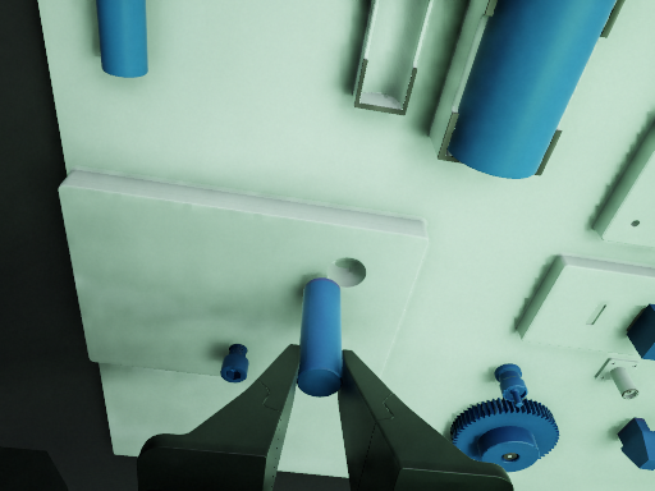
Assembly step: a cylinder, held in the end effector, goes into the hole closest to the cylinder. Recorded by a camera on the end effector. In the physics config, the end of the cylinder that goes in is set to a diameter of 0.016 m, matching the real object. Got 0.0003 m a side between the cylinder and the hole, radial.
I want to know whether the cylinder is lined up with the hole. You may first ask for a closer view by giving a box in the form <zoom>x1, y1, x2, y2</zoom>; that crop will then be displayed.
<zoom>220, 210, 400, 390</zoom>
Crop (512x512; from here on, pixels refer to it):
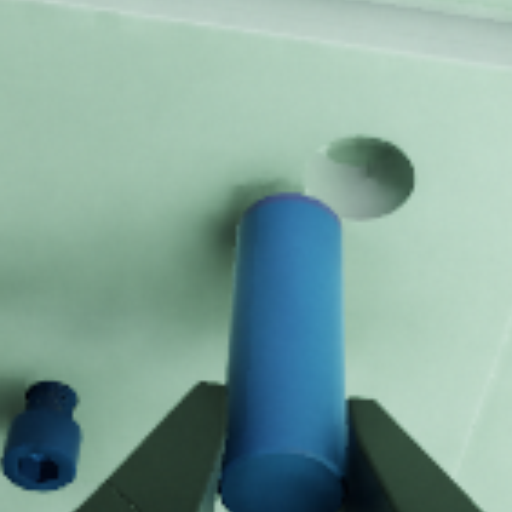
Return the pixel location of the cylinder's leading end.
(289, 231)
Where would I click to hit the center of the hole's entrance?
(359, 180)
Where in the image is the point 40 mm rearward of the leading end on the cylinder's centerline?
(284, 436)
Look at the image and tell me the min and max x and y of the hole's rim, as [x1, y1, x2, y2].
[304, 137, 414, 221]
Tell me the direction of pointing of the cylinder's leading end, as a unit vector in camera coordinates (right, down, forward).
[0.01, -0.58, 0.82]
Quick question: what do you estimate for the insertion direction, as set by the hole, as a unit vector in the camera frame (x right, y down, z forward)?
[0.01, -0.60, 0.80]
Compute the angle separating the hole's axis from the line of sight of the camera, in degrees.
40 deg
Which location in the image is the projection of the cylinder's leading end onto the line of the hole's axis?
(360, 211)
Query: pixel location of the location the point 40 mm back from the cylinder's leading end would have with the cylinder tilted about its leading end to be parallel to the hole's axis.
(283, 440)
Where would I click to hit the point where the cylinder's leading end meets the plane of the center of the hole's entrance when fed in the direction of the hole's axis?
(290, 200)
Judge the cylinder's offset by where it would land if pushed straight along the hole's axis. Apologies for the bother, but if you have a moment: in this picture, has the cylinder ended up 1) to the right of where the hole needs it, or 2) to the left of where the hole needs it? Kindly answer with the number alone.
2
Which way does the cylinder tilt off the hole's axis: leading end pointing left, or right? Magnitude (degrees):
0 deg
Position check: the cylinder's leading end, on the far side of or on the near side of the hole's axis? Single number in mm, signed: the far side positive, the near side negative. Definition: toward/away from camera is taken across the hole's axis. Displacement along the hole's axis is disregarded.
4.1
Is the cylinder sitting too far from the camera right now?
Yes
